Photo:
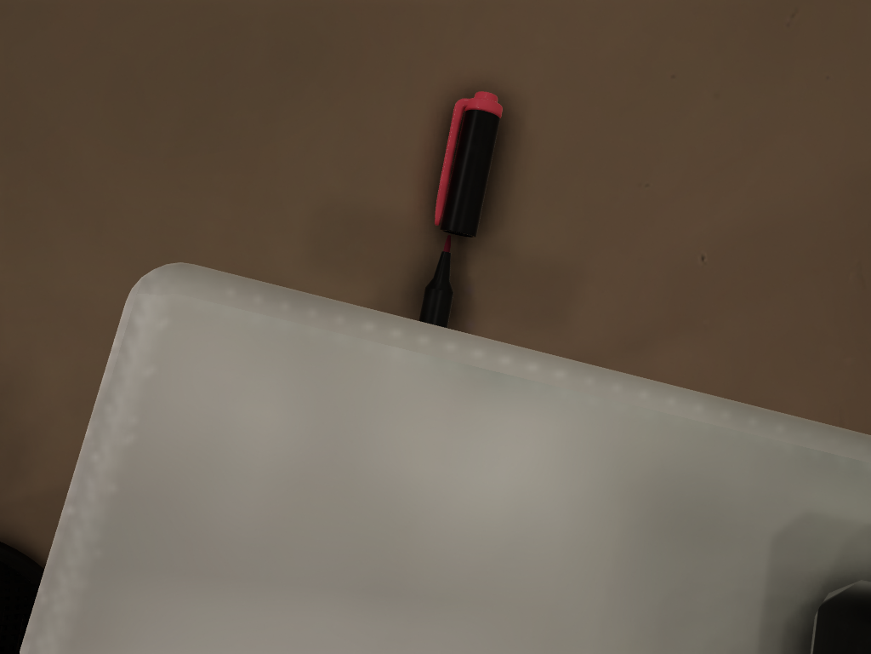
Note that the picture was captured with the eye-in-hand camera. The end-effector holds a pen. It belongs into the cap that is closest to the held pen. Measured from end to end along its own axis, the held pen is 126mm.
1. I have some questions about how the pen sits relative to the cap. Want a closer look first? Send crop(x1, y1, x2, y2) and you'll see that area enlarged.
crop(390, 220, 500, 330)
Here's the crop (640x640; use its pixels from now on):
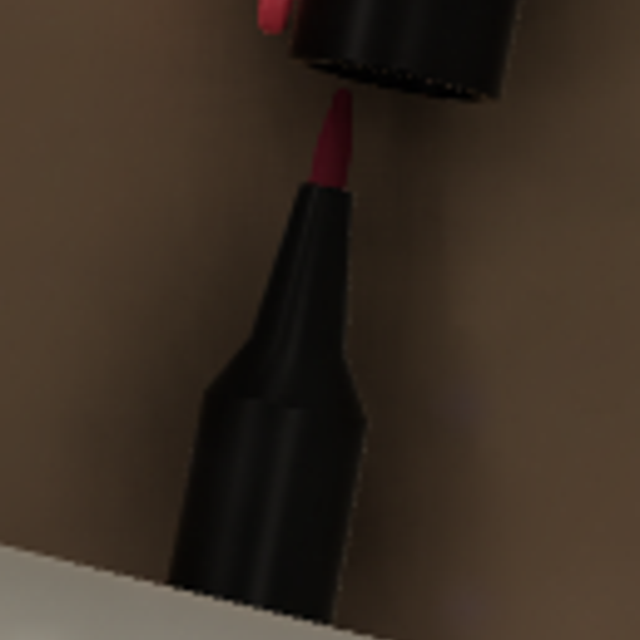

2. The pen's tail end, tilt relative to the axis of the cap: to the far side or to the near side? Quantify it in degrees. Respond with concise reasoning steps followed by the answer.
If it were straight, the pen would be seen about 85° from end-on
It's seen about 85° from end-on
Its tail end leans 85 - 85 = 0°
Answer: 0°
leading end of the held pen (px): (345, 87)
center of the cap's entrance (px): (393, 81)
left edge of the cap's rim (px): (304, 63)
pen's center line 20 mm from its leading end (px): (270, 490)
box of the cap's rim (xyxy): [304, 61, 482, 101]

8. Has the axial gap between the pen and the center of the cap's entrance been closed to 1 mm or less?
yes
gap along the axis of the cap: 0.6 mm
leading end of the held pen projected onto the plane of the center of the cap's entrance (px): (347, 75)
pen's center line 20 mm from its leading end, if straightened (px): (261, 488)
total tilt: 1°
